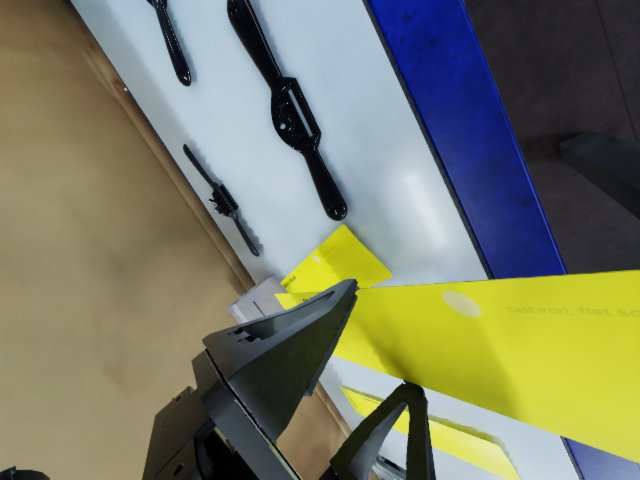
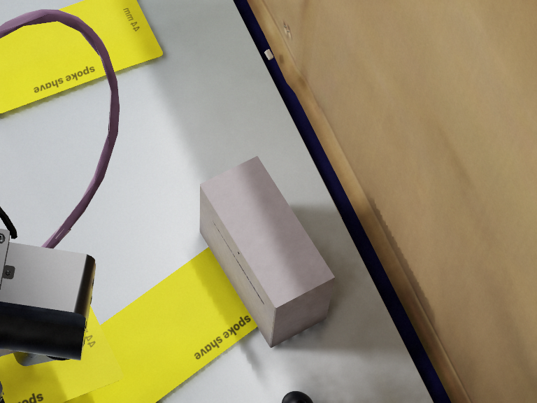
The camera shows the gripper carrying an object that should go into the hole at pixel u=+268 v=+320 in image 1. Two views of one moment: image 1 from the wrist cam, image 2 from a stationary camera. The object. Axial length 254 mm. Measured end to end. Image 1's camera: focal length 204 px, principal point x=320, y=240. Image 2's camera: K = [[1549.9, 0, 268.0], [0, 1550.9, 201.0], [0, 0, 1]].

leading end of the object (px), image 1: x=292, y=320
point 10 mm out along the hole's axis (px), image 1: x=270, y=319
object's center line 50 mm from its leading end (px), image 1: x=317, y=325
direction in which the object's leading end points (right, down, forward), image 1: [-0.55, 0.24, 0.80]
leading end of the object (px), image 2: x=103, y=332
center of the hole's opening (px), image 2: x=238, y=262
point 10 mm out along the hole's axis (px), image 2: x=226, y=268
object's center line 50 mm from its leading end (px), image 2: x=36, y=358
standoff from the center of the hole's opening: 113.2 mm
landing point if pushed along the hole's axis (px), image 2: x=243, y=260
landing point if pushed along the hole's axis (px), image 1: x=256, y=325
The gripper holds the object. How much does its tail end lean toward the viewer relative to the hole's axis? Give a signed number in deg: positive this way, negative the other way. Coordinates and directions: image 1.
+4
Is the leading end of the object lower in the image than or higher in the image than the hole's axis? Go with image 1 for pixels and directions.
lower
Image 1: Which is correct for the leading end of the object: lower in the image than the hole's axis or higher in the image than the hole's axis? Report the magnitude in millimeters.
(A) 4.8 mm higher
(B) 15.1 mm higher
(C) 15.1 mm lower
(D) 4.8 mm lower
D
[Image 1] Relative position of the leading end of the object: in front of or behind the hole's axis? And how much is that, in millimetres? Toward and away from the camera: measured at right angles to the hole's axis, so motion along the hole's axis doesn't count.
in front, 19.1 mm
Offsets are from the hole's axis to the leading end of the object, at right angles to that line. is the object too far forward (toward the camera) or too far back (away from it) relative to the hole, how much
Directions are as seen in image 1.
too far forward, 19.1 mm
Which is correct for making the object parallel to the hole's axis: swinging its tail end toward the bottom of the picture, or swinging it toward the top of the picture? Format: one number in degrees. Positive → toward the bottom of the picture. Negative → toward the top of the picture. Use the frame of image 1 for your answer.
-7
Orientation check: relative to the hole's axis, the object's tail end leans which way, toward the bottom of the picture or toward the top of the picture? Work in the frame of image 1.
down
